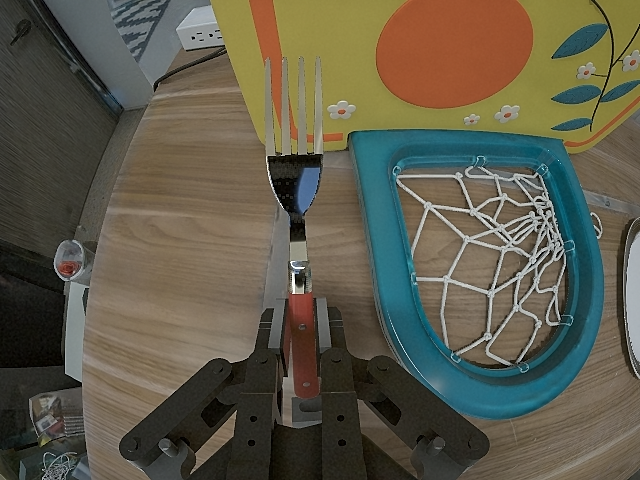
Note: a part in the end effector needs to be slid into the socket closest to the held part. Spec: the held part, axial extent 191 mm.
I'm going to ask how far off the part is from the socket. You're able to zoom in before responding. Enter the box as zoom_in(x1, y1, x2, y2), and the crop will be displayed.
zoom_in(260, 330, 360, 430)
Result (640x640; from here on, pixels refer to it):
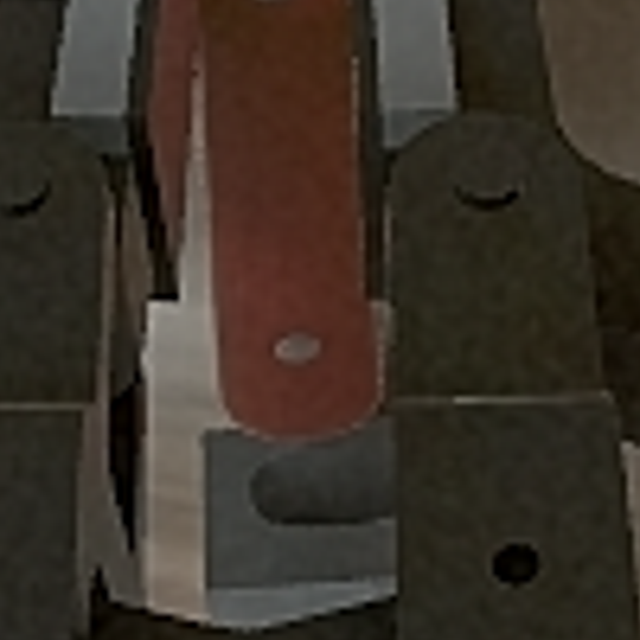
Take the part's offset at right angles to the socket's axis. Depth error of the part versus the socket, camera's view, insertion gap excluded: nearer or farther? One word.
farther
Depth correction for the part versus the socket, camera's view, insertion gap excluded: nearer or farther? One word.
nearer
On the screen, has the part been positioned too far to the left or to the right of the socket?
It has been positioned too far to the left.
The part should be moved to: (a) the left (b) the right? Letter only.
b
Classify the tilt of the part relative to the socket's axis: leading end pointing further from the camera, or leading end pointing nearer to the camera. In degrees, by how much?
further, 5°
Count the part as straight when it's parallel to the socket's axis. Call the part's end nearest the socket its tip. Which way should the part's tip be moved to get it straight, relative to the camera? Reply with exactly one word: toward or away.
toward
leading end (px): (303, 419)
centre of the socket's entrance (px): (335, 486)
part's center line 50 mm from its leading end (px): (279, 92)
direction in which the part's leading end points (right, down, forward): [0.01, 0.93, 0.37]
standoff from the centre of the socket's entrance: 7 mm
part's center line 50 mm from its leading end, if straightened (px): (265, 65)
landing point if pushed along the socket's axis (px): (307, 458)
